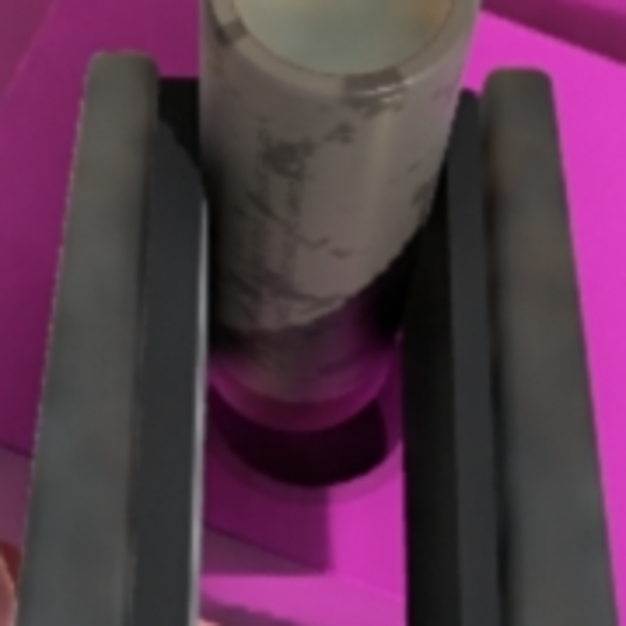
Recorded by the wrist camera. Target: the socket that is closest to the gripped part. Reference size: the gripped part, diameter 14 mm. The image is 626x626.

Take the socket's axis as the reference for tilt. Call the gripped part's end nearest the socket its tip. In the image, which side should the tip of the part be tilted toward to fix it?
Left

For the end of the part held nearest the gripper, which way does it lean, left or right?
left

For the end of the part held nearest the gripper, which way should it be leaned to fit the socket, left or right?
right

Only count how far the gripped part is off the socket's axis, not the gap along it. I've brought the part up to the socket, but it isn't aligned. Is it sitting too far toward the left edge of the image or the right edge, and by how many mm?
The left edge, 2.0 mm

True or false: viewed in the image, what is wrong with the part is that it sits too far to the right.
False

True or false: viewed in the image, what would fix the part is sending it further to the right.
True

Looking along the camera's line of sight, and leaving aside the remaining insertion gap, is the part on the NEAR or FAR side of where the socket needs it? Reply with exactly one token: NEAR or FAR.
NEAR

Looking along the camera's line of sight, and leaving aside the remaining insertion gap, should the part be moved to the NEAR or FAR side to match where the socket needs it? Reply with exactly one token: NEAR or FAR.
FAR

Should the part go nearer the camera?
No
